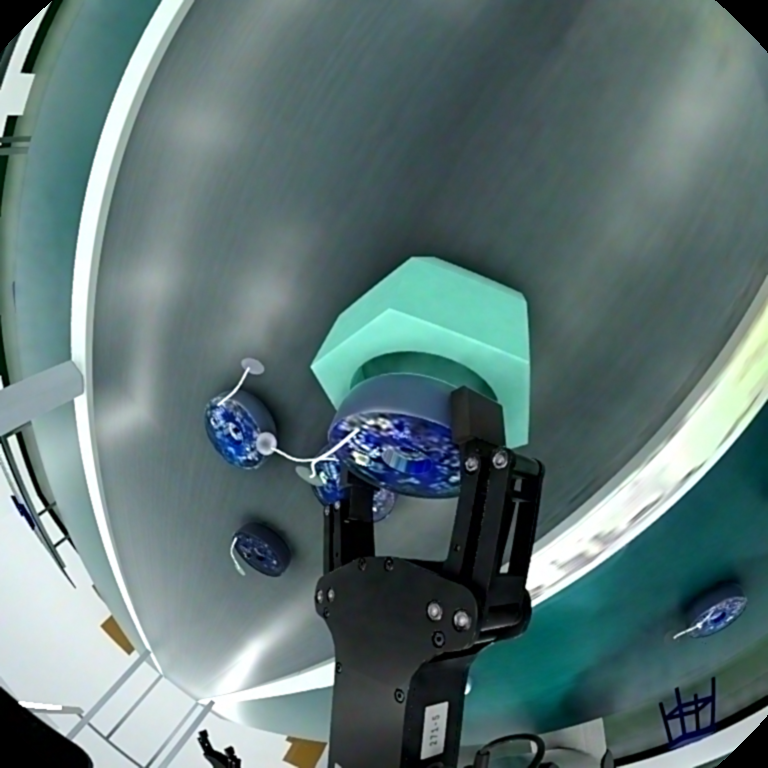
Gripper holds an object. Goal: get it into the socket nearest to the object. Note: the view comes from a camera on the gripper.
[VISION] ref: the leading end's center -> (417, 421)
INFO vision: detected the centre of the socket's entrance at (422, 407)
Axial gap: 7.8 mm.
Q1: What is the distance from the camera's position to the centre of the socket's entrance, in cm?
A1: 15.2 cm
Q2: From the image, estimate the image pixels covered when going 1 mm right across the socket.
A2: 2.3
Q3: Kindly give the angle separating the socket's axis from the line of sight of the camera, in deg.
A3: 53.4
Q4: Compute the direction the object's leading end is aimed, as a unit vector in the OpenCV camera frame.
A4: [0.27, -0.73, 0.63]
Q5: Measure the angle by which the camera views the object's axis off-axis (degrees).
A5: 55.2
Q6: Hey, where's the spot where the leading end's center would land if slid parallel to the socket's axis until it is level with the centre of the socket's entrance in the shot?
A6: (421, 407)
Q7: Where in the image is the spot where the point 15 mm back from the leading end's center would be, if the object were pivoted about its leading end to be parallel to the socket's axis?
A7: (409, 452)
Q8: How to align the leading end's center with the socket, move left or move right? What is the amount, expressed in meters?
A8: 0.0007 m right
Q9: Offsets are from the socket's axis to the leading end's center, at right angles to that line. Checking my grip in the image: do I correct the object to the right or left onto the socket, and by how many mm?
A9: Right, 0.7 mm
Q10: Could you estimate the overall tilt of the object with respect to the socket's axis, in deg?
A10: 0.7
